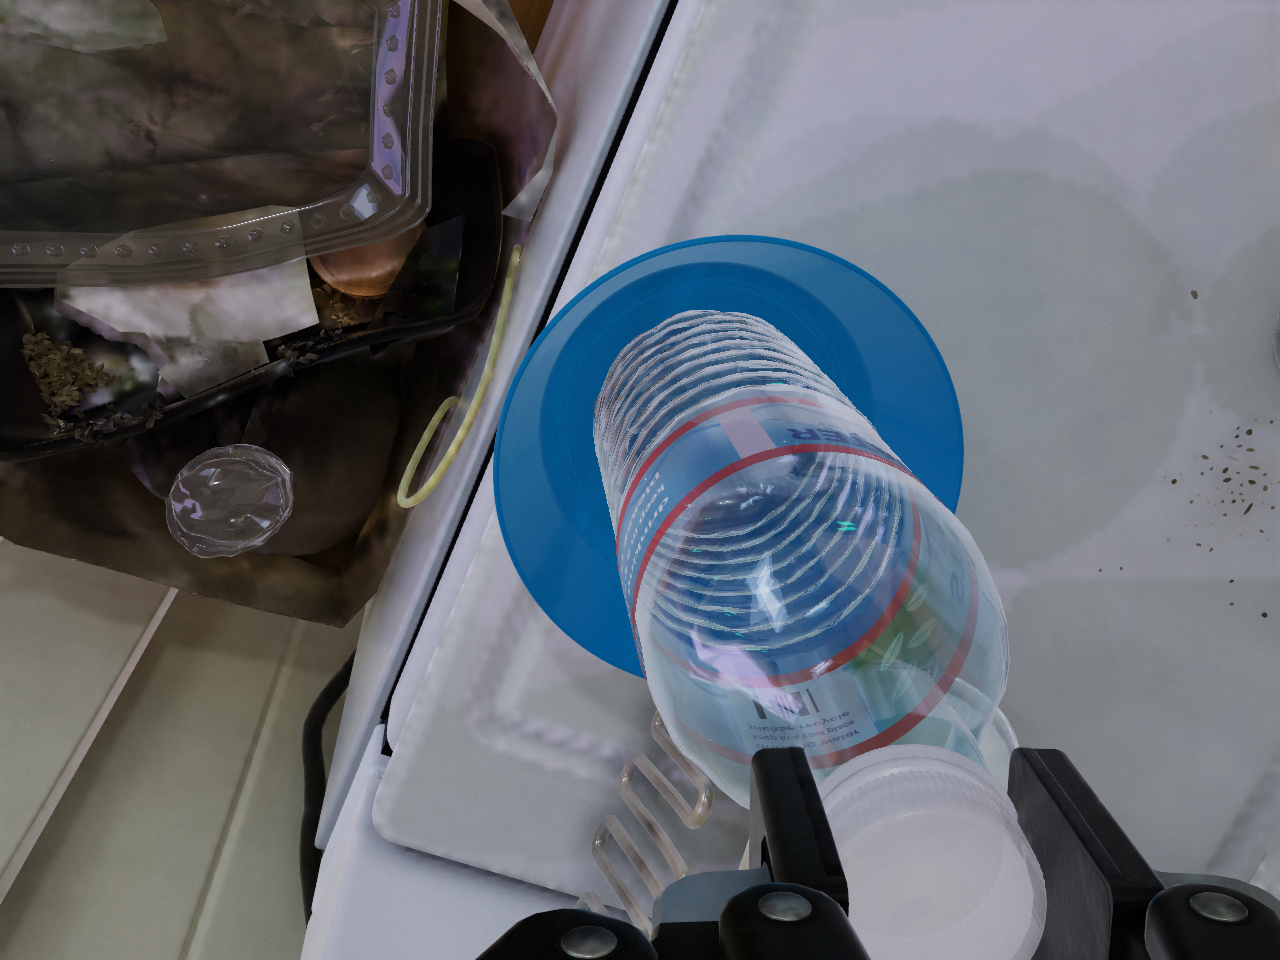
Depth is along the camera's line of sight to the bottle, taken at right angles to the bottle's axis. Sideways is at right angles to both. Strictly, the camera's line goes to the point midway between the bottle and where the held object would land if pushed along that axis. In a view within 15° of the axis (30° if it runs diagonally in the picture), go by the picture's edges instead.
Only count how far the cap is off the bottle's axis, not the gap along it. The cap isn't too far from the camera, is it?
No, it isn't.

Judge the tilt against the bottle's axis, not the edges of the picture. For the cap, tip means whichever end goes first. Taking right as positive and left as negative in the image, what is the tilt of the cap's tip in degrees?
3°

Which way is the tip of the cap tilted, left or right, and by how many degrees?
Right, 3 degrees

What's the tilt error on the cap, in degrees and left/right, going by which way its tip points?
3° right

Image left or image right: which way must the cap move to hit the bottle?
Image right

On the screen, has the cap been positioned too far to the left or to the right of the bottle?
It has been positioned too far to the left.

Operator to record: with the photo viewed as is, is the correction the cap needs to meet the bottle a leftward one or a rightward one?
Rightward

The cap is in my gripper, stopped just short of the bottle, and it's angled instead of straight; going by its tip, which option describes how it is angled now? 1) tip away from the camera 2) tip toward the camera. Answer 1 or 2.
1

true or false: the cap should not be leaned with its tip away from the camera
true
